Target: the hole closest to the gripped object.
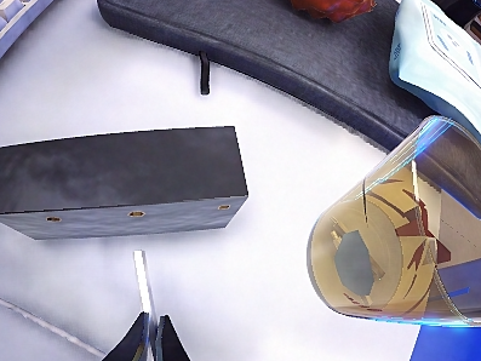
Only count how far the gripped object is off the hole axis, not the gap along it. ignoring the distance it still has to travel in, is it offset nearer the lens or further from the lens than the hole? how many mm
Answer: further from the lens, 6.3 mm
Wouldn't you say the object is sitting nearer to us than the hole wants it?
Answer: No
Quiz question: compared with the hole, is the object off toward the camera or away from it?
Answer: Away from it
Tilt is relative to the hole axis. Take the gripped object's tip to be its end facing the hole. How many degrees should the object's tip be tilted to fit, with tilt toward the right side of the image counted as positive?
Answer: 5.5°
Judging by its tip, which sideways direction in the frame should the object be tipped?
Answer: Right
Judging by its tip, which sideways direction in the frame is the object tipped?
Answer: Left
